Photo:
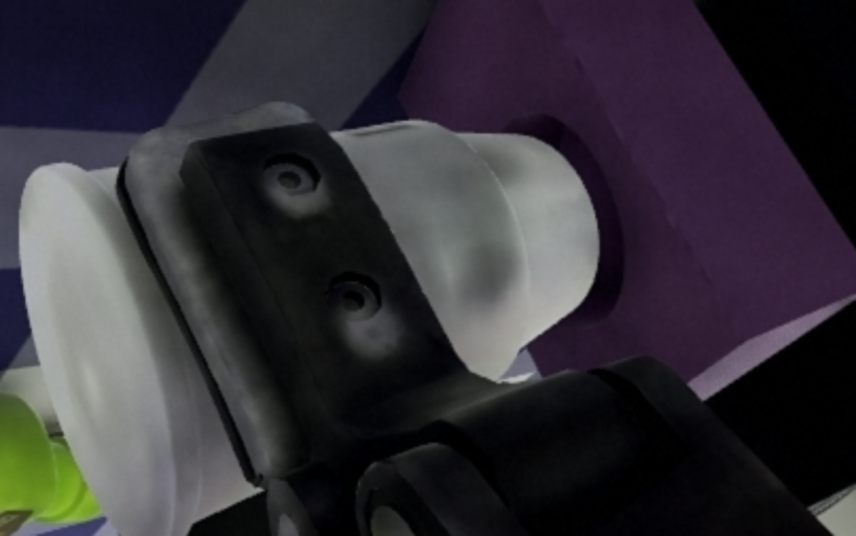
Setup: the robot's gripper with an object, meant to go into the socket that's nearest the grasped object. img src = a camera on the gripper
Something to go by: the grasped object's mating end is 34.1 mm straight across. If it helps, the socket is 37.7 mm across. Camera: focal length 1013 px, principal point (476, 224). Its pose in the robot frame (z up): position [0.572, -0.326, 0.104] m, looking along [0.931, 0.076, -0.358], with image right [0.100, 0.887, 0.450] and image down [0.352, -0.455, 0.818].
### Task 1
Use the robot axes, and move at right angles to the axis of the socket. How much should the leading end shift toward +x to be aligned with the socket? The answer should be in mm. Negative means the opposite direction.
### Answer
9
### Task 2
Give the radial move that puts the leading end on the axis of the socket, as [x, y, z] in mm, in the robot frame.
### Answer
[8.5, -4.2, -3.7]
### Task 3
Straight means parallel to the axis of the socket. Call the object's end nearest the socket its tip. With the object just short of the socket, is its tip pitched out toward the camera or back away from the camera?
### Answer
Back away from the camera
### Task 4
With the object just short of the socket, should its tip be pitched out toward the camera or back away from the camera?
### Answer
Out toward the camera
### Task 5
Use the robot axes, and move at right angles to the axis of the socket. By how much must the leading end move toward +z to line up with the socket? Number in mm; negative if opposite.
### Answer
-4
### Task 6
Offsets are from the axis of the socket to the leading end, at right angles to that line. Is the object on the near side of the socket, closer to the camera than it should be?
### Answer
Yes
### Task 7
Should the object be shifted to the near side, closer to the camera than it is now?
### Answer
No
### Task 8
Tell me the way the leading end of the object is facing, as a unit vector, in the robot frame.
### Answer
[0.55, 0.83, -0.05]
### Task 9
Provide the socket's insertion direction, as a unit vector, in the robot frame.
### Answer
[0.44, 0.90, 0.00]
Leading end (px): (540, 224)
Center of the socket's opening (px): (551, 222)
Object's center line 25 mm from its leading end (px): (410, 263)
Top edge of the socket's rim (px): (518, 116)
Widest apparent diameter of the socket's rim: 224 px
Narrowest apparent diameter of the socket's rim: 121 px
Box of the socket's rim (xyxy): [490, 113, 624, 329]
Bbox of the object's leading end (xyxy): [482, 135, 606, 311]
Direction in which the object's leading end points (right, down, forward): [0.77, -0.23, 0.60]
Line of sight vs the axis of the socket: 57 degrees
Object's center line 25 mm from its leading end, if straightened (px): (399, 268)
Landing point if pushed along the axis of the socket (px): (583, 210)
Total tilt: 8 degrees
